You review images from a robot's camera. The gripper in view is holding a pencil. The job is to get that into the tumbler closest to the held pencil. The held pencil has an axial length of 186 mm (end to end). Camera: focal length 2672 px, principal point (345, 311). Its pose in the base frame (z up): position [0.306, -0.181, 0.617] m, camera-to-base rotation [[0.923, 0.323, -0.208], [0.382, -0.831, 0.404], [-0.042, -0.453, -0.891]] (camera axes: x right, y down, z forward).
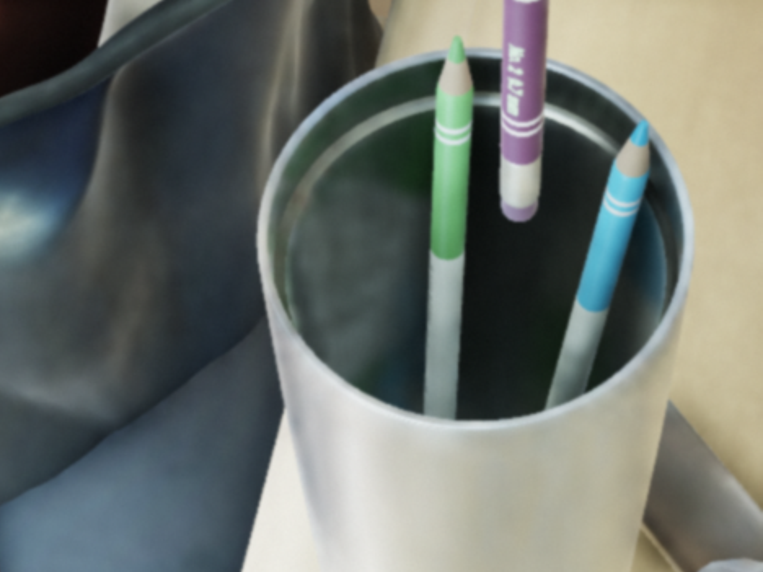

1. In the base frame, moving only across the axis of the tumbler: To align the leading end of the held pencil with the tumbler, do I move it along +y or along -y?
+y

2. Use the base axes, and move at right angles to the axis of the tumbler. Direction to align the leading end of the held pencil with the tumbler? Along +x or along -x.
-x

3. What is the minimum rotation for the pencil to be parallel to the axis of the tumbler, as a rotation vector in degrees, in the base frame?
[0, 0, 0]

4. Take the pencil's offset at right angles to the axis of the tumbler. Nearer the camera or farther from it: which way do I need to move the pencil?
Farther from it.

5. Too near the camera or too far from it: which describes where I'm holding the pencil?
Too near the camera.
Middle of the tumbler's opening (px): (475, 230)
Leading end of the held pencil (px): (519, 208)
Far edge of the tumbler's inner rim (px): (478, 53)
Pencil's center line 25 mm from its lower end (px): (521, 134)
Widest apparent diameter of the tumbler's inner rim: 418 px
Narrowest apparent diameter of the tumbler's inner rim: 363 px
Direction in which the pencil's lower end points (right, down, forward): [0.04, 0.45, 0.89]
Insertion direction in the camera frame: [0.04, 0.45, 0.89]
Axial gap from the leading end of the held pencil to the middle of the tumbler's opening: 23.6 mm
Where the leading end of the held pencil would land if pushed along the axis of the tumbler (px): (517, 272)
